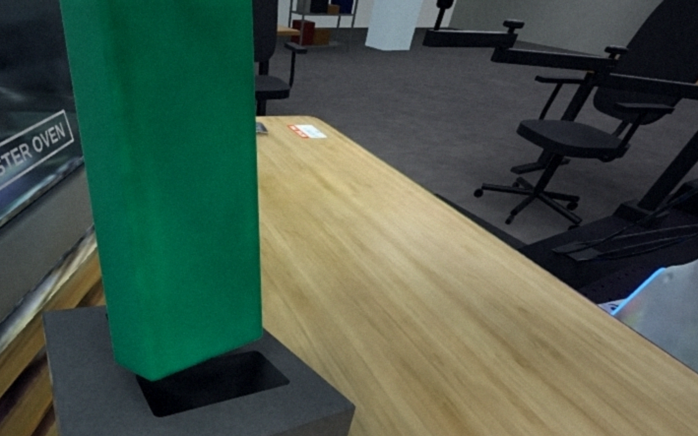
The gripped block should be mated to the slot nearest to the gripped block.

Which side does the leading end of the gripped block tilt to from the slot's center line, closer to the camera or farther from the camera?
closer
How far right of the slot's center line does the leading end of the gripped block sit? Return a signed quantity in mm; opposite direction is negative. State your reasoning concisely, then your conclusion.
Leading end at (194, 350), slot at (214, 378)
Gap along the axis ≈ 5.7 mm
Pushed straight in, it lands at (193, 373)
Its miss has a component of 22.1 px left
Scale that way ≈ 4.64 px/mm
Offset = 22.1 / 4.64 = 4.8 mm
=> -4.8
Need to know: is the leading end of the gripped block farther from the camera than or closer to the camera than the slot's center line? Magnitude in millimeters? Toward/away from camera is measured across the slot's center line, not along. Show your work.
Leading end at (194, 350), slot at (214, 378)
Gap along the axis ≈ 5.7 mm
Pushed straight in, it lands at (193, 373)
Its miss has a component of 4.3 px farther from the camera
Scale that way ≈ 2.65 px/mm
Offset = 4.3 / 2.65 = 1.6 mm
=> 1.6 mm farther
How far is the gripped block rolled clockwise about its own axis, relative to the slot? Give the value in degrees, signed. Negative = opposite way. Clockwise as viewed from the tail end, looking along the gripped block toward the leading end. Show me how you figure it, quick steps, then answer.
Across its leading end, its midline runs from (130, 374) to (243, 332)
Matched to the slot, that would run from (122, 367) to (254, 336)
So it's rolled about 16° counterclockwise
=> -16
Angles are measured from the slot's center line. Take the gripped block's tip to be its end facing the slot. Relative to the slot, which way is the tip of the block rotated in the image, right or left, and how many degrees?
Right, 8 degrees
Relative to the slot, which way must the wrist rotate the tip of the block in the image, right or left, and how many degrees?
Left, 8 degrees
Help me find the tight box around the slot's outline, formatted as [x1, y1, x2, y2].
[133, 349, 292, 419]
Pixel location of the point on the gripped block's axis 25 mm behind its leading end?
(183, 230)
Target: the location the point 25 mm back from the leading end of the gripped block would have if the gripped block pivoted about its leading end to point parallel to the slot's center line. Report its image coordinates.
(201, 233)
